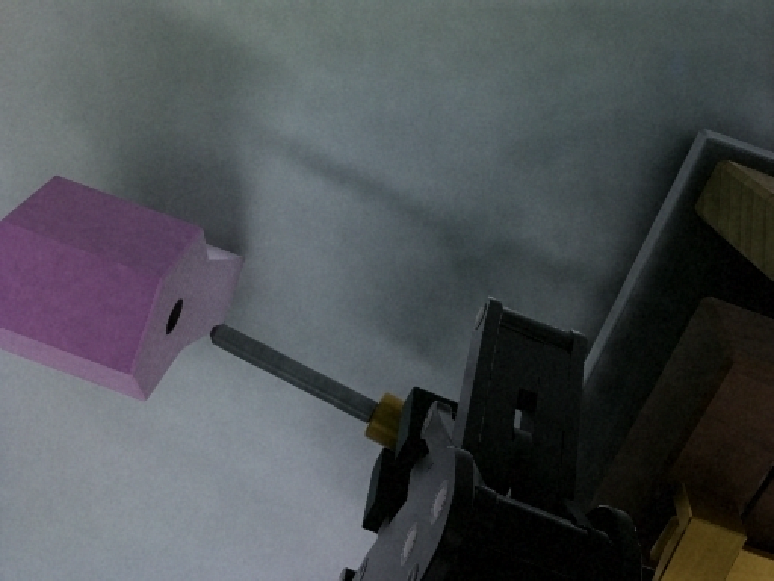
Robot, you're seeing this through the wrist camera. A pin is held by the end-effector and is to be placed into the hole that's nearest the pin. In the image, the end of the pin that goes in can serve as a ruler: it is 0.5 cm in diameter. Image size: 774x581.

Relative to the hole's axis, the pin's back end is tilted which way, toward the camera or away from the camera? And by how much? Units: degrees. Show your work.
If it were straight, the pin would be seen about 79° from end-on
It's seen about 77° from end-on
Its back end leans 79 - 77 = 2° toward the camera, so its leading end points away from the camera
So: 2° toward
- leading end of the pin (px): (212, 330)
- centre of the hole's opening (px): (174, 316)
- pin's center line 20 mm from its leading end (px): (294, 372)
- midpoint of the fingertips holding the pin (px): (433, 431)
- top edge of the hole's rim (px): (180, 301)
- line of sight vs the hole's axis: 76°
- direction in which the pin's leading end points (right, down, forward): [-0.89, -0.45, 0.06]
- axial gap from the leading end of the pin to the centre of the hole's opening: 8.3 mm
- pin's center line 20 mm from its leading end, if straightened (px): (299, 362)
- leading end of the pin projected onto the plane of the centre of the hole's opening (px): (176, 317)
